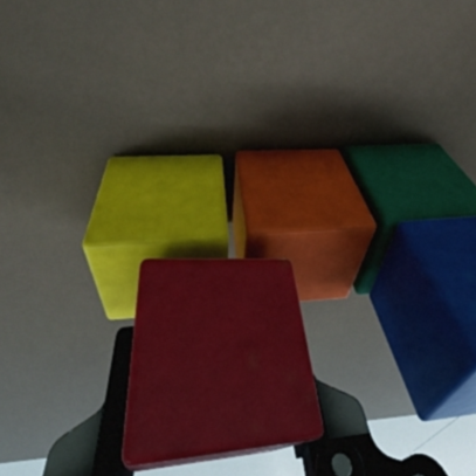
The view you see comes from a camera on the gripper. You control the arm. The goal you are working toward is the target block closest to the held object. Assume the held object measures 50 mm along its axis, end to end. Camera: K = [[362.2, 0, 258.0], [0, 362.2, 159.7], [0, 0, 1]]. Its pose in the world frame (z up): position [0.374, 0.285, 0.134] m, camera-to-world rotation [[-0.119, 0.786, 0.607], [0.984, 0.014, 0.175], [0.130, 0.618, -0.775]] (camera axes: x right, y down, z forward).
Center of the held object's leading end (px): (209, 286)
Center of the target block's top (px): (162, 283)
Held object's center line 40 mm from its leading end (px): (213, 416)
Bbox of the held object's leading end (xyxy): [139, 256, 292, 312]
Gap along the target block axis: 5.3 mm
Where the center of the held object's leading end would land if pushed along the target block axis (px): (209, 274)
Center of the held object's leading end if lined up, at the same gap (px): (161, 296)
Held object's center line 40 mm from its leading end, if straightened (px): (212, 409)
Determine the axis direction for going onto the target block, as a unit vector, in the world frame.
[0.00, 0.00, -1.00]
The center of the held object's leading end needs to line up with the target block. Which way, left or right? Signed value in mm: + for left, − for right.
17.4
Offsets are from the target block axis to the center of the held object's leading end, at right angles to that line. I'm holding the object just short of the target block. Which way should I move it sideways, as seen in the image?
Left.
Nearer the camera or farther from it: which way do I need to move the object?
Farther from it.
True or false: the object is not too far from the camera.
True
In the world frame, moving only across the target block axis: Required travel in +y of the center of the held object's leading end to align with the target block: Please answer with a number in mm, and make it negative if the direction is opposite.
-17.5
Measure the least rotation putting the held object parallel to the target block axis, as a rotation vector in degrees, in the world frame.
[1, -11, 0]
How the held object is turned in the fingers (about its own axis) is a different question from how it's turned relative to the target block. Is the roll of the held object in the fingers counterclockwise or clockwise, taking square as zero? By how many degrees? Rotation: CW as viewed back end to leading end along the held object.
Clockwise, 10 degrees
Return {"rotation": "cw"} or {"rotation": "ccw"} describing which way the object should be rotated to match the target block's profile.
{"rotation": "ccw"}
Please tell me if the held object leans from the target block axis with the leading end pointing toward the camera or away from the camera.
Toward
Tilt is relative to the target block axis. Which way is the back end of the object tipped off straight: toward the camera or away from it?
The back end is tipped away from the camera.
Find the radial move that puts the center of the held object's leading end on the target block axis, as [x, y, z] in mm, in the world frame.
[4.6, -17.5, 0.0]
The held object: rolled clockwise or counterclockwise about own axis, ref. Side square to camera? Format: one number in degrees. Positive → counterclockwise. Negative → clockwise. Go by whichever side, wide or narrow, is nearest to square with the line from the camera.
-9
